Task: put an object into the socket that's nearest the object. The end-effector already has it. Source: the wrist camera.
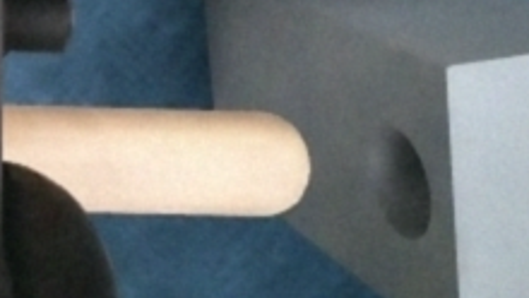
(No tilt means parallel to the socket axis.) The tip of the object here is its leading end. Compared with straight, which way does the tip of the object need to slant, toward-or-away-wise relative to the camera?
Toward the camera
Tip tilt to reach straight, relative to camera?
6° toward the camera.
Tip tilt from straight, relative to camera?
6° away from the camera.
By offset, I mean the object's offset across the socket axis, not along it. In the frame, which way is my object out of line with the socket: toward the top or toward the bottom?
top
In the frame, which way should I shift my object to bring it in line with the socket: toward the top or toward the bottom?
bottom
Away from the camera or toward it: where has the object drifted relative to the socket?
Toward it
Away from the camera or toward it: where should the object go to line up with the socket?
Away from it
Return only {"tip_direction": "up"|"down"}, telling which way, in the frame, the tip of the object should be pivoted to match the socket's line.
{"tip_direction": "up"}
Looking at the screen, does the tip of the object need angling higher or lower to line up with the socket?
Higher
